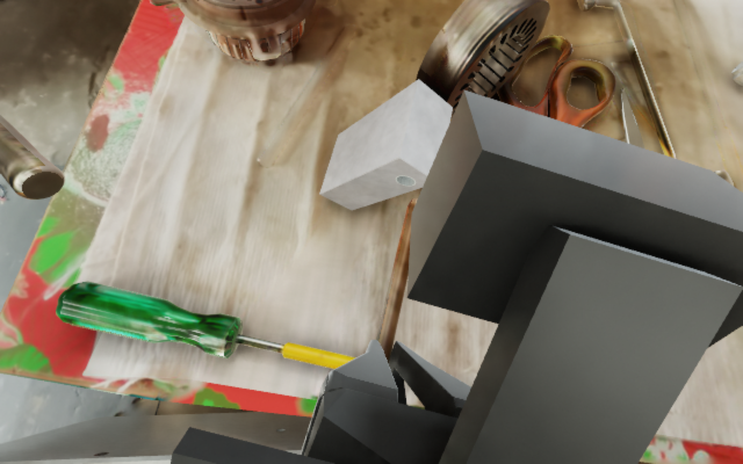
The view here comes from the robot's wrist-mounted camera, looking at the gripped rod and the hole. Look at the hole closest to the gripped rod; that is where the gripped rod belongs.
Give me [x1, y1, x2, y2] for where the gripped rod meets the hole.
[350, 150, 470, 270]
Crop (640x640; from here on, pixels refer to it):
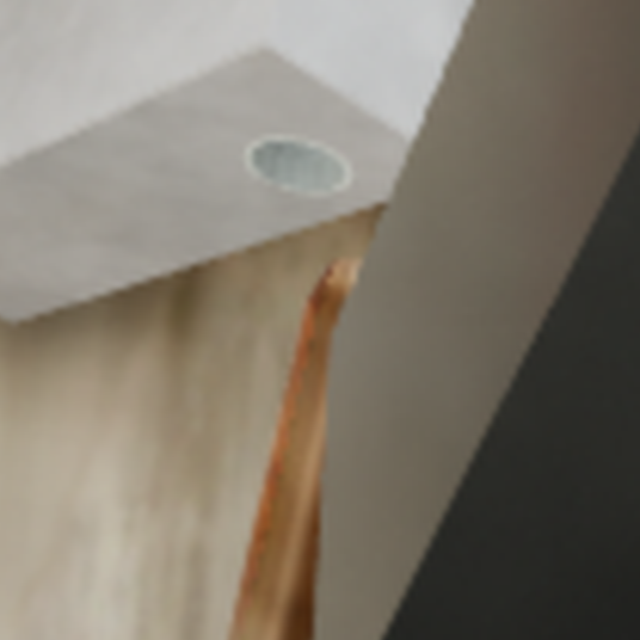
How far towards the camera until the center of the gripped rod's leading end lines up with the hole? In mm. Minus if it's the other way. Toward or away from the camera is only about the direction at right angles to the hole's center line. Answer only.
+1.9
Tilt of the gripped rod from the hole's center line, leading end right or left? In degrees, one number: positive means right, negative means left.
0
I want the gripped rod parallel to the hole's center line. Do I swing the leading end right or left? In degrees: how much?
0°
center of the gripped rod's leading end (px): x=355, y=273
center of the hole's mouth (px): x=298, y=166
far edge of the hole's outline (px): x=293, y=189
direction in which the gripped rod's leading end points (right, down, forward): [0.24, -0.92, 0.32]
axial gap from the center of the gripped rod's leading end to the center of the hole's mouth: 9.9 mm
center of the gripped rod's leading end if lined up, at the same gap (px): x=278, y=248
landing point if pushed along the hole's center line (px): x=373, y=190
